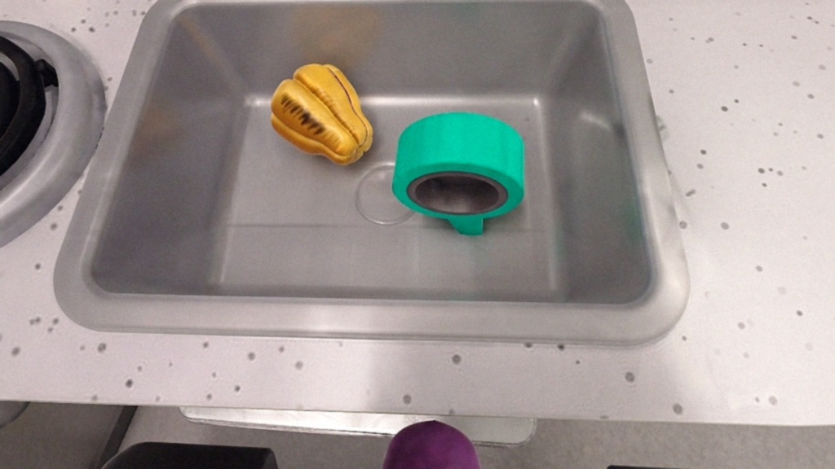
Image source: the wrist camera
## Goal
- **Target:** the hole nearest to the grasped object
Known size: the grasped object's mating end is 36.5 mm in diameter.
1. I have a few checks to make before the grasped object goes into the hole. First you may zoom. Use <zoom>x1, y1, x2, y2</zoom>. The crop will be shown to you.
<zoom>220, 19, 670, 469</zoom>
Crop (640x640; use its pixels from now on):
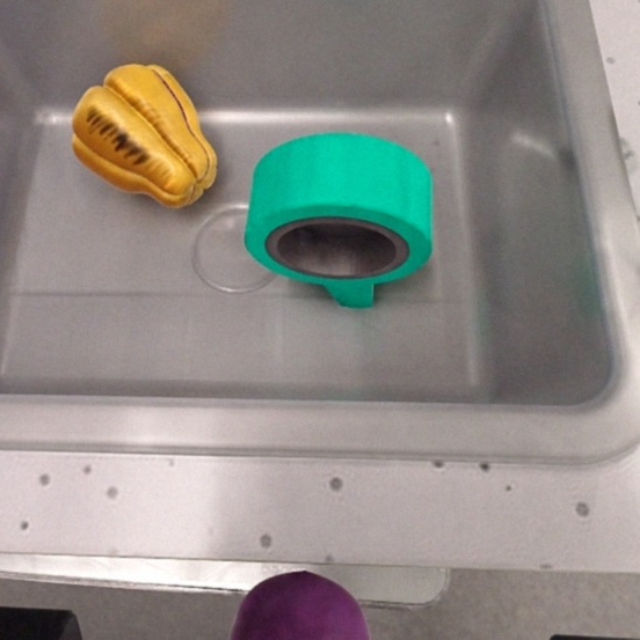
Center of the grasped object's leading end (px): (305, 570)
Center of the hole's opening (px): (336, 251)
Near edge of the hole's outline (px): (338, 223)
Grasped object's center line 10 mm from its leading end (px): (302, 612)
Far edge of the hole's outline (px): (333, 274)
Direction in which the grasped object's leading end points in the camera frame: [0.09, -0.94, 0.32]
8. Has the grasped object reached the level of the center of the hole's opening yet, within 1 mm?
No
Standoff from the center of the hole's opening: 0.0955 m
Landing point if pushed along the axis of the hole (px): (329, 250)
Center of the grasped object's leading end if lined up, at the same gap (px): (313, 570)
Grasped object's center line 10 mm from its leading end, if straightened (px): (302, 612)
